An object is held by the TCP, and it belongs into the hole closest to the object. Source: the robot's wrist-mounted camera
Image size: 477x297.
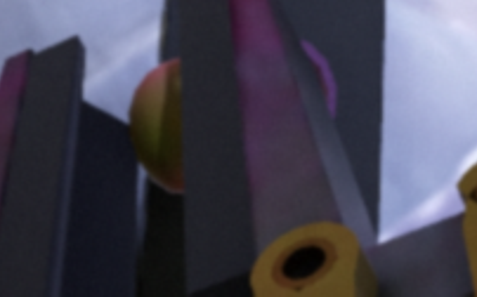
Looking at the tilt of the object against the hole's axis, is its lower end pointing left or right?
Right

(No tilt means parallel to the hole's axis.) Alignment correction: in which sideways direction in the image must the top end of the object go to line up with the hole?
Right

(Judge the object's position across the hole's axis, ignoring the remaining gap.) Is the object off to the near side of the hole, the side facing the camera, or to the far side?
near

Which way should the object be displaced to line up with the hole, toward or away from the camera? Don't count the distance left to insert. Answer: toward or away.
away

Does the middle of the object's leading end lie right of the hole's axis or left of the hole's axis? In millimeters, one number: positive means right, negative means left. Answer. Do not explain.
-13.2

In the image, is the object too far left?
Yes

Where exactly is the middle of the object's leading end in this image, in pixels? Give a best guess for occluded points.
(189, 127)

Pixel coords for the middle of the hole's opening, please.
(272, 106)

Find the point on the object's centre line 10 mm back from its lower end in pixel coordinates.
(180, 110)

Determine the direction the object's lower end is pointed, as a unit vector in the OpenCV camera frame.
[0.21, 0.39, 0.90]

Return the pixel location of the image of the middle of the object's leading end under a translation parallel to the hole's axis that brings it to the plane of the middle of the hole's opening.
(194, 159)
